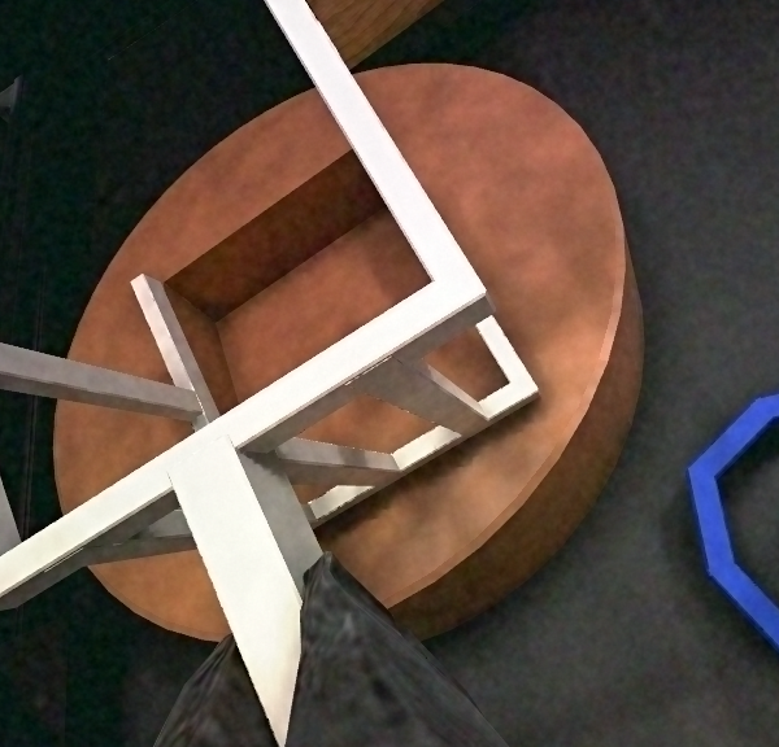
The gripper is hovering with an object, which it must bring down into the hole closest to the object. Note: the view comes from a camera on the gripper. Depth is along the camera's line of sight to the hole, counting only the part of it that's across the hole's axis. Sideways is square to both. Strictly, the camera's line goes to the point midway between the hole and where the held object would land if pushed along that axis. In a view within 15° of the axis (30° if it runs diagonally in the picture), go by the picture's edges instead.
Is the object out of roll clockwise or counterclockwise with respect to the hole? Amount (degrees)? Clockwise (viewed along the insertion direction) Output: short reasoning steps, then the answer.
Across its leading end, its midline runs from (202, 414) to (454, 253)
Matched to the hole, that would run from (203, 417) to (453, 251)
So it's rolled about 1° clockwise
Answer: clockwise, 1 deg

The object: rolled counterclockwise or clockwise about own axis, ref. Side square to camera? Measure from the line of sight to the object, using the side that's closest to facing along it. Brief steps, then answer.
Across its leading end, its midline runs from (202, 414) to (454, 253)
Square to the camera, that would run from (247, 470) to (399, 205)
So it's rolled about 30° clockwise
Answer: clockwise

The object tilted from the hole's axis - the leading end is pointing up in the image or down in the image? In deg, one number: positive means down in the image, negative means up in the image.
-6

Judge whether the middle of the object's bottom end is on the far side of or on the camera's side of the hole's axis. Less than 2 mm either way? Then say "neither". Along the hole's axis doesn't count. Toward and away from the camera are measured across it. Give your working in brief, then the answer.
Leading end at (323, 337), hole at (291, 300)
Gap along the axis ≈ 12.6 mm
Pushed straight in, it lands at (350, 362)
Its miss has a component of 85.2 px towards the camera
Scale that way ≈ 2.86 px/mm
Offset = 85.2 / 2.86 = 29.8 mm
Answer: camera's side

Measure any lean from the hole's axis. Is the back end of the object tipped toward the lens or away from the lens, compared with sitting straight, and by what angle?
Toward the lens, 18°

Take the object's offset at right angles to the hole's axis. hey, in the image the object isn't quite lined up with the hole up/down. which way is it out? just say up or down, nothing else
down
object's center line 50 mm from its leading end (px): (193, 263)
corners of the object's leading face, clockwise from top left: (148, 290), (378, 131), (542, 395), (265, 557)
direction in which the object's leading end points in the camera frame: [0.28, 0.17, 0.94]
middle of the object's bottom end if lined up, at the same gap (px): (263, 274)
